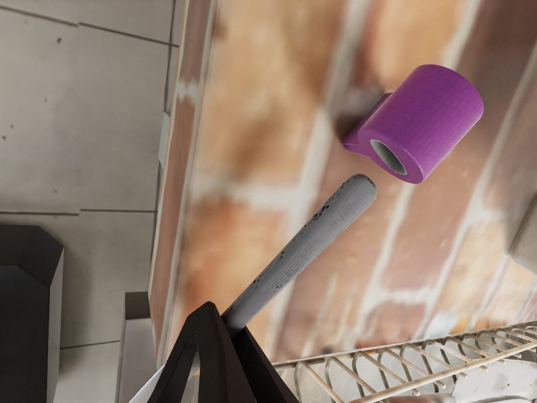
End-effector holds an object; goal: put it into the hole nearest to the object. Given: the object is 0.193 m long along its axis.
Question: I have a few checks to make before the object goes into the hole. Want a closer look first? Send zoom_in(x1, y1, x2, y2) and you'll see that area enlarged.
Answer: zoom_in(260, 130, 440, 310)
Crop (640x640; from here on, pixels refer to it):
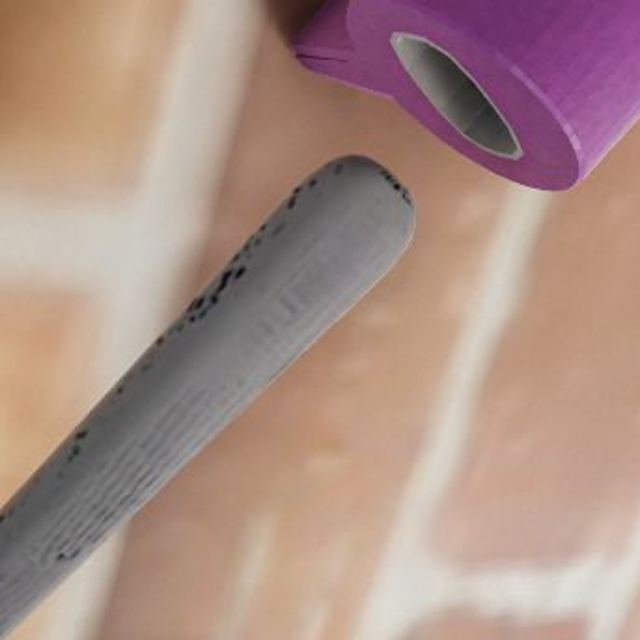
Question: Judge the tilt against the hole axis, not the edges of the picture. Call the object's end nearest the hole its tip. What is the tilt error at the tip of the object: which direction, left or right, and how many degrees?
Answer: Right, 2°
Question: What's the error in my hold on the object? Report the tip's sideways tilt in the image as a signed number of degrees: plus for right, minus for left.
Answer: 2°
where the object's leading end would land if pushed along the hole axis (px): (461, 101)
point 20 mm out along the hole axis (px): (335, 230)
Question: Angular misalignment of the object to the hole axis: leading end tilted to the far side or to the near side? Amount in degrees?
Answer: 7° to the near side
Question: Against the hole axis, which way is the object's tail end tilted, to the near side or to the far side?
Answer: far side
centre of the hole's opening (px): (456, 97)
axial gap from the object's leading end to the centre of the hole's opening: 11.4 mm
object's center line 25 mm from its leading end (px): (235, 338)
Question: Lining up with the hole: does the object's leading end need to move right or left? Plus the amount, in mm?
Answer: 0.8 mm left
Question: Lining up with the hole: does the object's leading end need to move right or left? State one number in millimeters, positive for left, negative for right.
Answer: +0.8
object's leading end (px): (392, 177)
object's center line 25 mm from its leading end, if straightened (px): (242, 344)
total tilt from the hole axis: 7°
